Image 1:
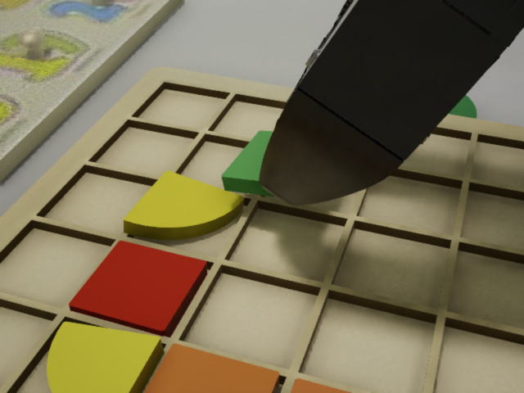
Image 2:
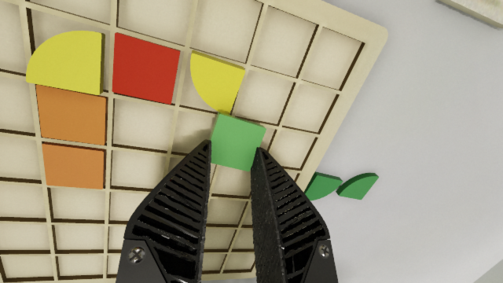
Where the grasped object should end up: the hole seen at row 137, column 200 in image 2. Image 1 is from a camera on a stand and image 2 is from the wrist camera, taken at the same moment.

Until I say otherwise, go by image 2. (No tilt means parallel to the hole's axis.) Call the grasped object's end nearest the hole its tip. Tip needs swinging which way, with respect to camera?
Toward the camera.
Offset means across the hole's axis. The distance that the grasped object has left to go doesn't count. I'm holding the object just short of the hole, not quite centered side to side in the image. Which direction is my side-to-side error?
Rightward.
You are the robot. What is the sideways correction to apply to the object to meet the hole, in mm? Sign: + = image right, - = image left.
-17.9 mm
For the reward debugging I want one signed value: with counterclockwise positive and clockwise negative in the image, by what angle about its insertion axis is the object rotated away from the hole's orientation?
-6°
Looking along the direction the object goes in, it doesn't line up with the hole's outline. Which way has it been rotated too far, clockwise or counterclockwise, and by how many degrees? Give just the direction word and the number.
clockwise 6
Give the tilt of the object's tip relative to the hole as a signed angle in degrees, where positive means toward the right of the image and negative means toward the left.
-3°
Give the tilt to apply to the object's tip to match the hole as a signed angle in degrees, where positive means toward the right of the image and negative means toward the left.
+3°
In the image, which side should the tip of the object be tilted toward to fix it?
Right
